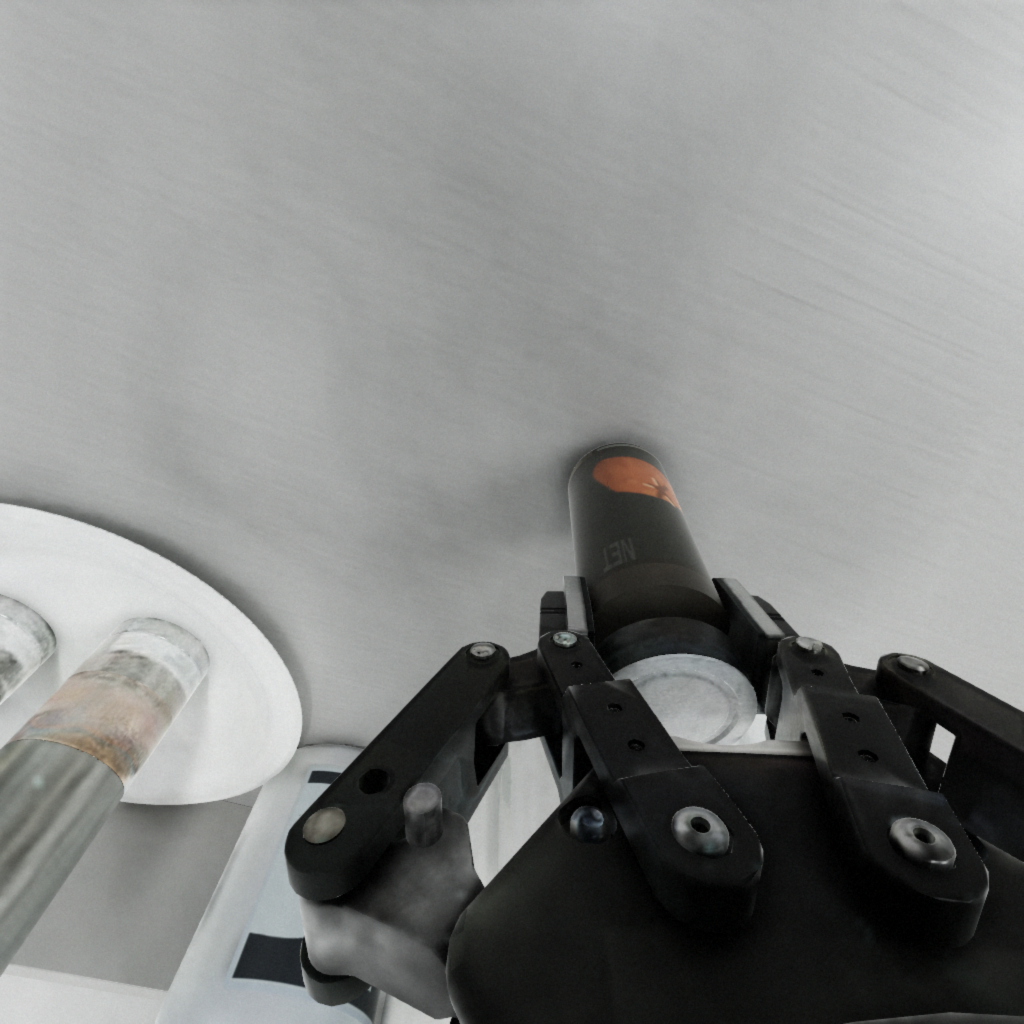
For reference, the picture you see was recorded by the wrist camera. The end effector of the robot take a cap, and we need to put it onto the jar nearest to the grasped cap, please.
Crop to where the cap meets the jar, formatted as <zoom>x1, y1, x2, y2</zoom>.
<zoom>480, 530, 780, 830</zoom>
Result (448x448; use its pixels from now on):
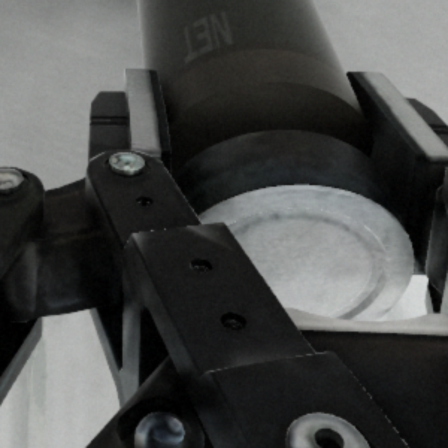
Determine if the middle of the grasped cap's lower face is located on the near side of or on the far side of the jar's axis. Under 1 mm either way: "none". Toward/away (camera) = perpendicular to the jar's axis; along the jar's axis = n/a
far side
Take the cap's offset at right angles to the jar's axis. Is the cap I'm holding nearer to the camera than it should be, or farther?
It's farther than it should be.
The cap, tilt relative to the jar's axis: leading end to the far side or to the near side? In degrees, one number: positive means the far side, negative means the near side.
0.5
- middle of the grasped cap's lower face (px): (271, 215)
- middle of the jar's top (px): (262, 166)
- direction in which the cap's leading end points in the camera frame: [0.04, -0.52, 0.85]
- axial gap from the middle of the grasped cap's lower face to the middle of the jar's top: 8.4 mm
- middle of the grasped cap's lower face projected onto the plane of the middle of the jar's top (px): (262, 179)
